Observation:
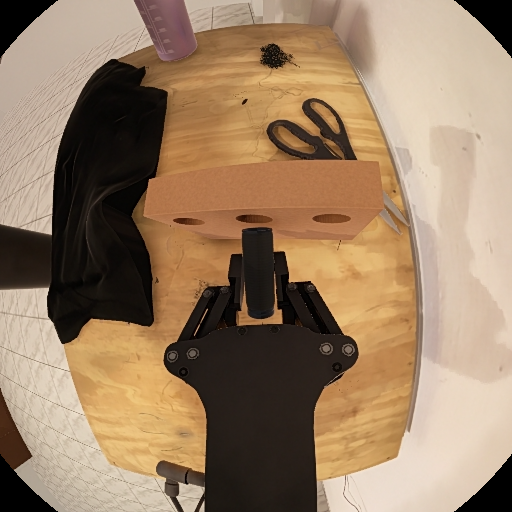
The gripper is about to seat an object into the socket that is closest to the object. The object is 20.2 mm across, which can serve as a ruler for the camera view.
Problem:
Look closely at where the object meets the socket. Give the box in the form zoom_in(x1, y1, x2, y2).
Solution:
zoom_in(190, 180, 340, 330)
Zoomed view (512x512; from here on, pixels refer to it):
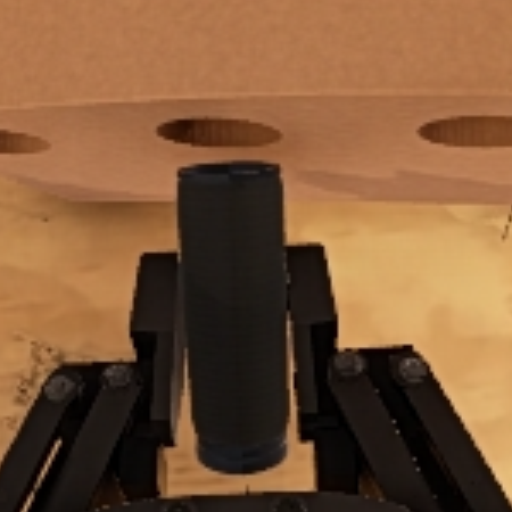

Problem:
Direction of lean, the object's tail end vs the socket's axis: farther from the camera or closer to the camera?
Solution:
Farther

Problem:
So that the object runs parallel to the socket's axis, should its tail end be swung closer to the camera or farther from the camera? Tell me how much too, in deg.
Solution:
Closer, 18 degrees

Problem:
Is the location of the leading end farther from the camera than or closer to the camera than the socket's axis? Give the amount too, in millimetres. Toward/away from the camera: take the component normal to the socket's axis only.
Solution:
Unclear from this view: somewhere between 0.0 mm and 12.0 mm farther. I'd look again from closer, or from another side.

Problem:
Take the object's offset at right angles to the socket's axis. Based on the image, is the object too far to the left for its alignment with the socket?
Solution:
No

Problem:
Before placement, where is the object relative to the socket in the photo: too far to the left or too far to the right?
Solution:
It's too far to the right.

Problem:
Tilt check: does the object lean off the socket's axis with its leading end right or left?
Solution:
Left

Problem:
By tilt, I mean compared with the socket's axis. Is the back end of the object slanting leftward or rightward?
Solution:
It slants rightward.

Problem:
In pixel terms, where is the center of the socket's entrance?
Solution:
(218, 134)

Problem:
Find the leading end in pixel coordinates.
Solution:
(228, 167)

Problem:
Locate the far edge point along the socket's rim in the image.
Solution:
(218, 147)

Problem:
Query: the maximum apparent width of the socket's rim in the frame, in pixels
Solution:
127 px

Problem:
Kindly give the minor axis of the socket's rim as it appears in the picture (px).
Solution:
30 px

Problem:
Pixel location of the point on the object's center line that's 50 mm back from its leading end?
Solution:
(240, 414)

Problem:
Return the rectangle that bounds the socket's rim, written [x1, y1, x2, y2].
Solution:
[155, 117, 282, 147]

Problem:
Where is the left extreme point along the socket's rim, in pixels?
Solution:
(155, 131)

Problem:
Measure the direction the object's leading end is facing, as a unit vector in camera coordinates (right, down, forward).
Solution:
[-0.05, -0.97, -0.24]

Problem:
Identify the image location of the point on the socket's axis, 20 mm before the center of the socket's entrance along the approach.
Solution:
(213, 242)

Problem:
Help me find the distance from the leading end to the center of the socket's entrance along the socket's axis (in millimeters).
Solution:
5.8 mm
